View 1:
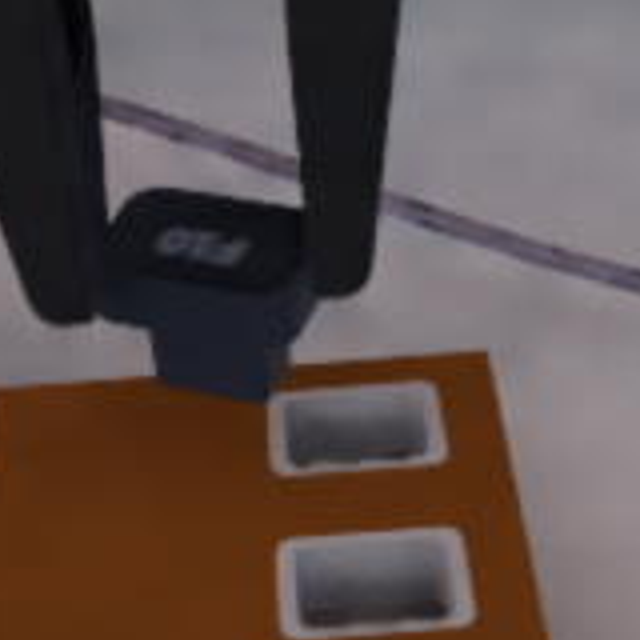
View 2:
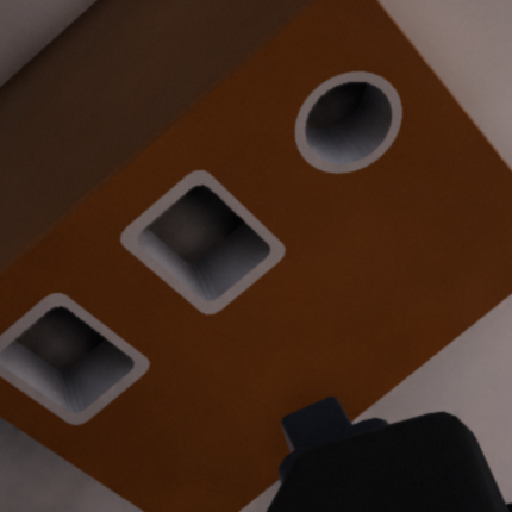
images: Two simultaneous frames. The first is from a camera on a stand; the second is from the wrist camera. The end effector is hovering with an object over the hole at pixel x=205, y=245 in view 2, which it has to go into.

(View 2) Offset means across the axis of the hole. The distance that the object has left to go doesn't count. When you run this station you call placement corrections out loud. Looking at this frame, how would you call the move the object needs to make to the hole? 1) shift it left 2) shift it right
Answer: 1
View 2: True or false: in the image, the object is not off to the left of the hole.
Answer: True
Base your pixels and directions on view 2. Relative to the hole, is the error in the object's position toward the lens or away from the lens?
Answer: Away from the lens
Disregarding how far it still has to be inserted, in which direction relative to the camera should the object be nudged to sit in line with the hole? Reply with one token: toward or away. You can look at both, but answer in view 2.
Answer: toward
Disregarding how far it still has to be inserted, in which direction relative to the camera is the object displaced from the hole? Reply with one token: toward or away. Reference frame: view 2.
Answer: away
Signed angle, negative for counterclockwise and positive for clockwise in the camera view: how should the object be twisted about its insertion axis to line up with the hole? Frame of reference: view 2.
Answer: -24°
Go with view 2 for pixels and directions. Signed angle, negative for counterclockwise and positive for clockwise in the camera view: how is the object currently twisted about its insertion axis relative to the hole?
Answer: 24°
